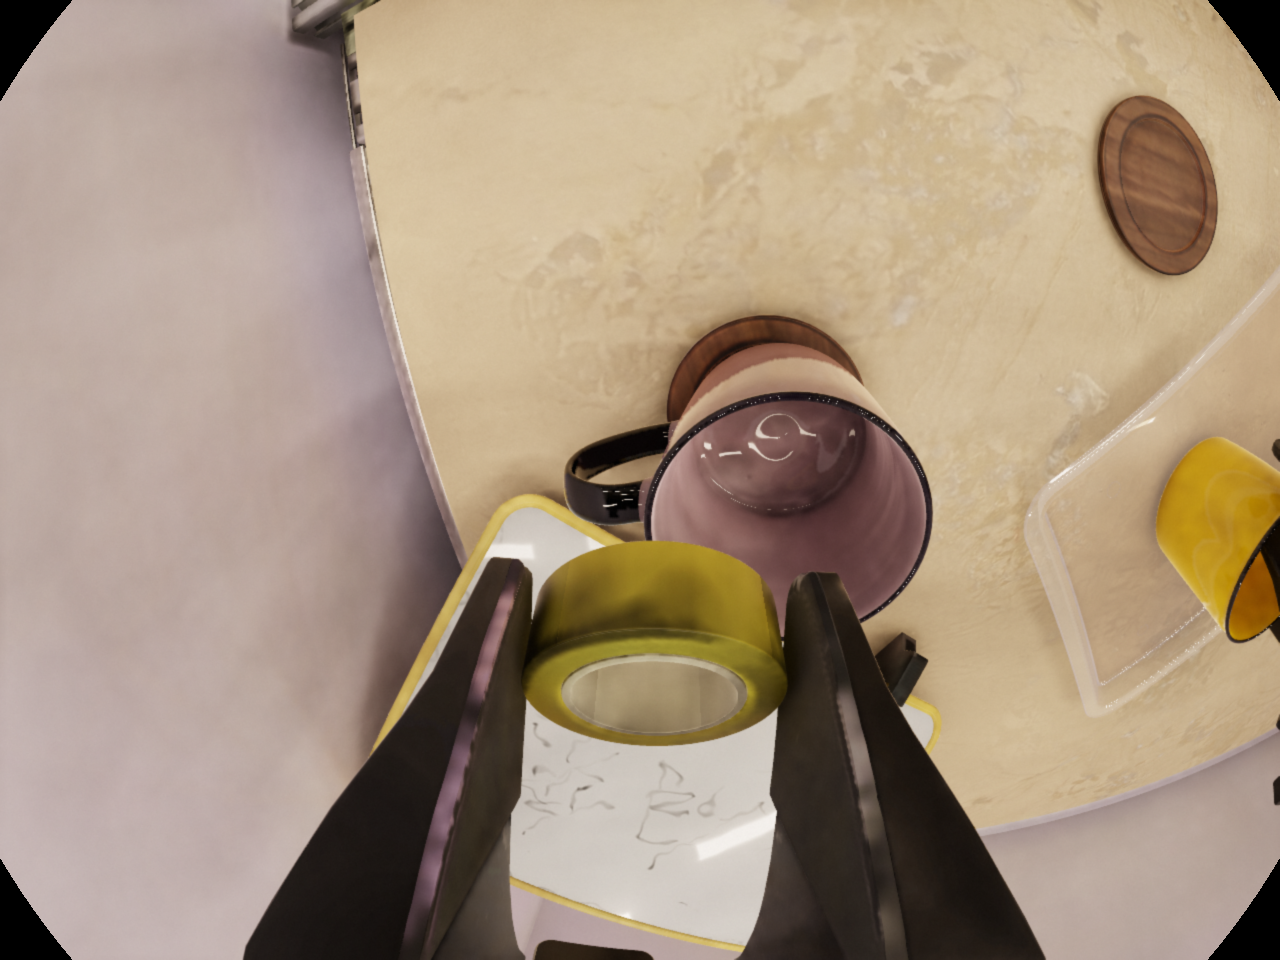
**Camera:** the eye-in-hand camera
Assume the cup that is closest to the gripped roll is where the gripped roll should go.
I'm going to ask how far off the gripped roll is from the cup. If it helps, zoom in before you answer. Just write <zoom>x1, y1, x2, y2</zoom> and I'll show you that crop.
<zoom>260, 60, 950, 750</zoom>
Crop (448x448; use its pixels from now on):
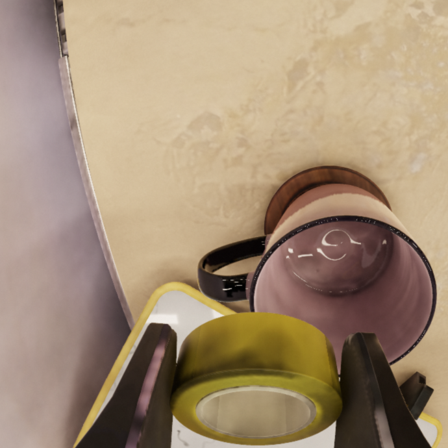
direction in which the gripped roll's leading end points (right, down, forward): [0.03, -0.64, 0.77]
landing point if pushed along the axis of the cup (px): [279, 276]
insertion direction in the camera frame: [0.20, -0.45, 0.87]
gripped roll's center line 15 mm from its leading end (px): [256, 408]
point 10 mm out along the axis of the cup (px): [345, 321]
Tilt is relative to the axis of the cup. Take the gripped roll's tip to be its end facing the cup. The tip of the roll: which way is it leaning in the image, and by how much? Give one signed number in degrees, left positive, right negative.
9°
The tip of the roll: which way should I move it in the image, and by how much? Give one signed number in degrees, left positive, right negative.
-9°
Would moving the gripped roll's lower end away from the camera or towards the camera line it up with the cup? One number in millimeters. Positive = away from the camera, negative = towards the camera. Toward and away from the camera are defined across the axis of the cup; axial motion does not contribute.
15.5
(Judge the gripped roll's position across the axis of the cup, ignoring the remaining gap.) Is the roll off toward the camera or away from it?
toward
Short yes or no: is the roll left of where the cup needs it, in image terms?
Yes
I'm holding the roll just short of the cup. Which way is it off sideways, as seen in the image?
Left.
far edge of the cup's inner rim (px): [335, 374]
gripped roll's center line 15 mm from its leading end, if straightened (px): [246, 401]
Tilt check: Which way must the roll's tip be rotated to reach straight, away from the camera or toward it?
The tip must be rotated 13° away from the camera.
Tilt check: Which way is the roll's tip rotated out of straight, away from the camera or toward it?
The tip is rotated 13° toward the camera.
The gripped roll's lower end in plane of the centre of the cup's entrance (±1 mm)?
no
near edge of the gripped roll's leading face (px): [253, 311]
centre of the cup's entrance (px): [344, 308]
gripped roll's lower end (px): [256, 364]
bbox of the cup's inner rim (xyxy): [255, 222, 430, 374]
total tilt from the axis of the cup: 15°
